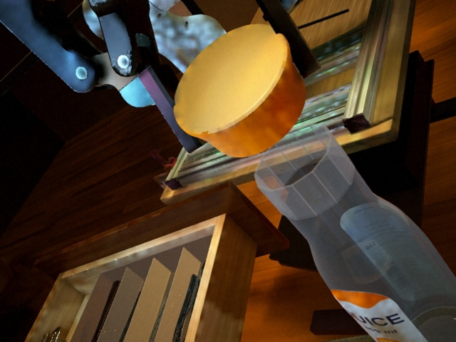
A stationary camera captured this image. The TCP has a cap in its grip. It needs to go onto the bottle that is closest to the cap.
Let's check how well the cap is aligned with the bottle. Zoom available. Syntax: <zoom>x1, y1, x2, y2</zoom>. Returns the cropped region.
<zoom>180, 20, 380, 220</zoom>
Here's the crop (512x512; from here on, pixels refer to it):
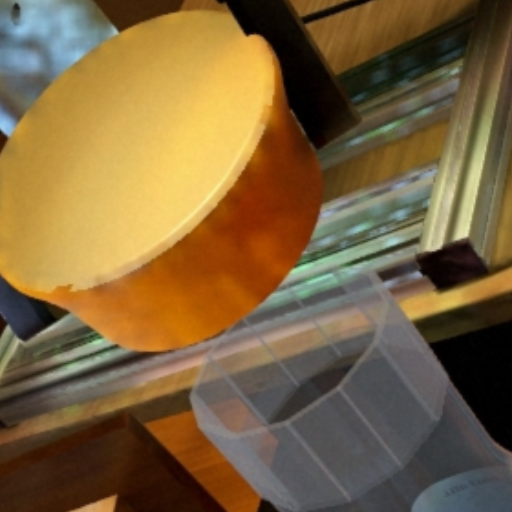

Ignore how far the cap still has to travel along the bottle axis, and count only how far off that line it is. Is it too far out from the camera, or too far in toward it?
Too far in toward the camera, 3.5 mm.

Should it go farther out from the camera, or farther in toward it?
Farther out from the camera, 3.5 mm.

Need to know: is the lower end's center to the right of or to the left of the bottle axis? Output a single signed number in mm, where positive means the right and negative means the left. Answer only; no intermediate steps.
0.3

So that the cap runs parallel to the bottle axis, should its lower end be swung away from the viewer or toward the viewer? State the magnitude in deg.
toward, 15.0°

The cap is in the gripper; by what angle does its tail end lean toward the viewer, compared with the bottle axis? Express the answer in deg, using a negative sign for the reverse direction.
15.0

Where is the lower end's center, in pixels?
(196, 233)

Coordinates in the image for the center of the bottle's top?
(286, 347)

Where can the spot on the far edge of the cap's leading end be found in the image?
(144, 170)

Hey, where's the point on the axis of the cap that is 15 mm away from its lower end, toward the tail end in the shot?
(146, 176)

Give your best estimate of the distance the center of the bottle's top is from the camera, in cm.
21.3 cm

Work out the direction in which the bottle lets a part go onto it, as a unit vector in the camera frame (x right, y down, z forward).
[0.60, 0.65, 0.46]

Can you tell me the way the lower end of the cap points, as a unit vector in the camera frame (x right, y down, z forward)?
[0.56, 0.49, 0.67]

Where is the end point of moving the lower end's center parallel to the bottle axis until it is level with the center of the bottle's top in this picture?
(294, 354)

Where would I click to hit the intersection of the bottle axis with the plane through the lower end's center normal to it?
(189, 227)
